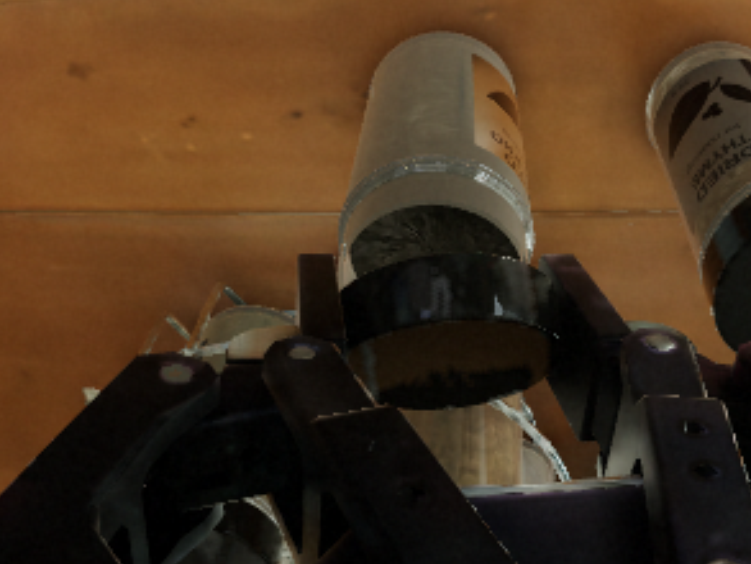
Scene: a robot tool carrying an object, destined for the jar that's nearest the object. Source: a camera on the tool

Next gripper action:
Tilt the object's rear end 7.6° to the left and 23.2° nearer to the camera, pivoting on its leading end. Shift the object 2.2 mm to the left and 2.6 mm further from the camera. Then guide it straight on.

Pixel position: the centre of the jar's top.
x=433, y=281

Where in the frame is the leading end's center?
x=442, y=310

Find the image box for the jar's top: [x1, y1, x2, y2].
[336, 199, 529, 352]

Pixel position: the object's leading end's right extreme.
x=554, y=301

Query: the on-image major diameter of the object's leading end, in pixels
228

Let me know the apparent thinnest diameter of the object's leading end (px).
103

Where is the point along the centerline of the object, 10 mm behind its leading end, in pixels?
x=446, y=357

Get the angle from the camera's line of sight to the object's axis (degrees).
63.5

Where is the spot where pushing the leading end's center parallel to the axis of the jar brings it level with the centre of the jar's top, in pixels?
x=444, y=271

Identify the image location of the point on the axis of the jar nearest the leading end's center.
x=430, y=320
